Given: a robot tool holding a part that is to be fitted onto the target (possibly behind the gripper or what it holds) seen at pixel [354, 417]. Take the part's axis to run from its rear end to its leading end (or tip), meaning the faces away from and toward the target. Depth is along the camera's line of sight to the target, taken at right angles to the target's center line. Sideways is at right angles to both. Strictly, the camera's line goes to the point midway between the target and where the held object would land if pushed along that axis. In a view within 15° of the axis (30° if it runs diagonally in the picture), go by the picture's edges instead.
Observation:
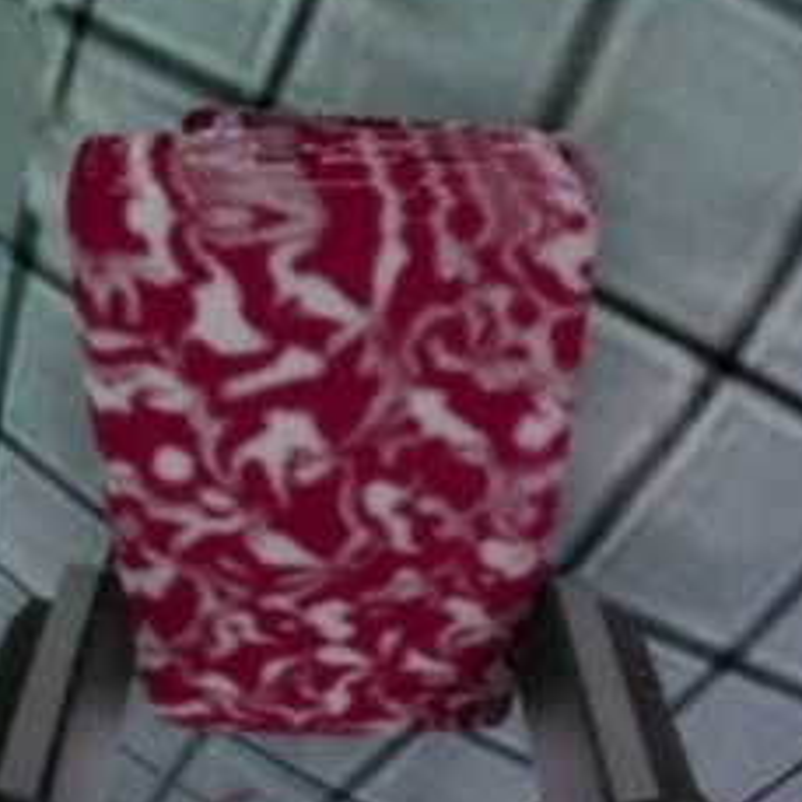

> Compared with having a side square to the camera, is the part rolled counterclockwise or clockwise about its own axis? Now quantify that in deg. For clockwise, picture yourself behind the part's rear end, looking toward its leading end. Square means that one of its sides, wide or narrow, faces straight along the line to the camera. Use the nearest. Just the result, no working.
Counterclockwise, 2 degrees
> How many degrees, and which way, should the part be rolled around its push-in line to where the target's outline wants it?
2° clockwise.
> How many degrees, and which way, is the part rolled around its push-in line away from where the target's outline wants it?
2° counterclockwise.
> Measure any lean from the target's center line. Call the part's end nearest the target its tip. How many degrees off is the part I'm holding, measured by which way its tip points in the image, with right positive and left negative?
-18°
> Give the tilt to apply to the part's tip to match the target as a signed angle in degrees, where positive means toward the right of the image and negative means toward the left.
+18°
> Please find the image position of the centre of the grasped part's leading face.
(321, 466)
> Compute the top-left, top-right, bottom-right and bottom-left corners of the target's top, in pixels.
(177, 105), (590, 133), (506, 662), (202, 582)
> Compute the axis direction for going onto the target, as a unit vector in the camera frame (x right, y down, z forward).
[0.34, -0.22, 0.92]
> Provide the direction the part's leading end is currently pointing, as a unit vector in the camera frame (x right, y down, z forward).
[-0.03, -0.24, 0.97]
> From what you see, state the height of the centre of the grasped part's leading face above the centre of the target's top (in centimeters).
1.41 cm
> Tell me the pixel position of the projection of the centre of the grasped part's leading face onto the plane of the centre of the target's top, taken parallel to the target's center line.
(356, 419)
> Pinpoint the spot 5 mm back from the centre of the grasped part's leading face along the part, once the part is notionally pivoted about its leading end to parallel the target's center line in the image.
(306, 485)
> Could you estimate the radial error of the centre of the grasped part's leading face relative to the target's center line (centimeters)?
0.05 cm
